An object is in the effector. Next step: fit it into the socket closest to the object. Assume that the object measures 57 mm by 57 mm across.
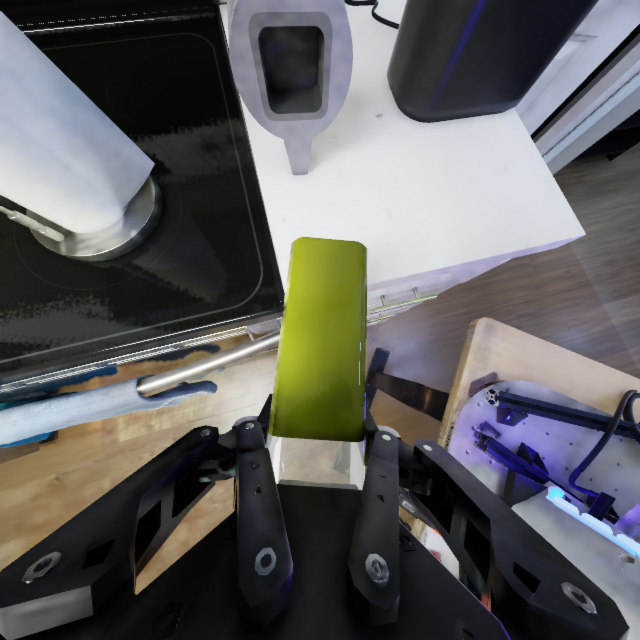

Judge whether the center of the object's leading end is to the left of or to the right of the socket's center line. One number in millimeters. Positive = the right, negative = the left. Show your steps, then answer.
Leading end at (327, 258), socket at (294, 76)
Gap along the axis ≈ 204.0 mm
Pushed straight in, it lands at (302, 80)
Its miss has a component of 8.0 px to the right
Scale that way ≈ 0.97 px/mm
Offset = 8.0 / 0.97 = 8.2 mm
Answer: 8.2

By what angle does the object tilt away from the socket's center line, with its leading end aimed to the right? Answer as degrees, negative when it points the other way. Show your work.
Leading end at (327, 258)
50 mm back along its center line: (323, 315)
If it were straight, that would be at (335, 316)
The difference has a component of 11.9 px to the left
At about 1.26 px/mm, that's 11.9 / 1.26 = 9.4 mm
Its back end leans asin(9.4 / 50) = 11° that way, so its leading end points to the right
Answer: 11

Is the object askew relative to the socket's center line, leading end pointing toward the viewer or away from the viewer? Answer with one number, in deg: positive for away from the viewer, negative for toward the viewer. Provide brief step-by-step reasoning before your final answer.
If it were straight, the object would be seen about 62° from end-on
It's seen about 58° from end-on
Its back end leans 62 - 58 = 4° toward the viewer, so its leading end points away from the viewer
Answer: 4

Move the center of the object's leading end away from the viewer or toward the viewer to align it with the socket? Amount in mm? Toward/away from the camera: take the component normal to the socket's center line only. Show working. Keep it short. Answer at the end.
Leading end at (327, 258), socket at (294, 76)
Gap along the axis ≈ 204.0 mm
Pushed straight in, it lands at (302, 80)
Its miss has a component of 6.4 px away from the viewer
Scale that way ≈ 1.37 px/mm
Offset = 6.4 / 1.37 = 4.7 mm
Answer: 4.7 mm toward

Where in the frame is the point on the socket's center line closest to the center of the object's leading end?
(317, 257)
